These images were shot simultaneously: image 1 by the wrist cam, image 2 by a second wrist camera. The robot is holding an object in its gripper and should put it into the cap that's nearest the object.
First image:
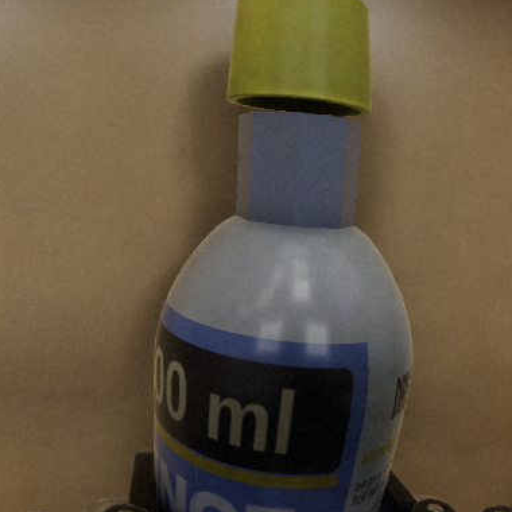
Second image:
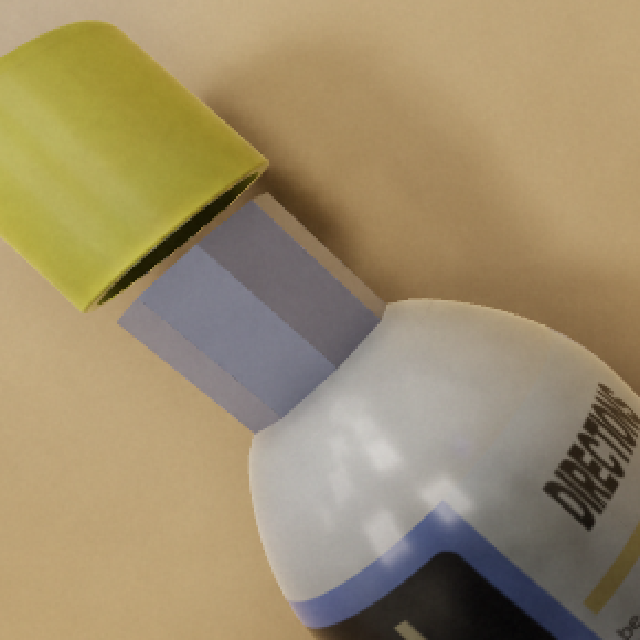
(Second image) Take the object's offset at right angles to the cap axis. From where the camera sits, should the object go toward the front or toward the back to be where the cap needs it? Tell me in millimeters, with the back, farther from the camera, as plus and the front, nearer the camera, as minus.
+1.5 mm
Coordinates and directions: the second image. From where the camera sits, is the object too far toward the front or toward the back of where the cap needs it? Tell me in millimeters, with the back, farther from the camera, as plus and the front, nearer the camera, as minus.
-1.5 mm
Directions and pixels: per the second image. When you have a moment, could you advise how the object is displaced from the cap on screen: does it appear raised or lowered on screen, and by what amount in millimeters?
Lowered, 0.6 mm
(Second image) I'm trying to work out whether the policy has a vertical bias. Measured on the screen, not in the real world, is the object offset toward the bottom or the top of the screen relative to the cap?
Bottom
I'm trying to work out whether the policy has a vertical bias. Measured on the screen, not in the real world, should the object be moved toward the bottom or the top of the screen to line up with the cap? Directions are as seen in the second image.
Top
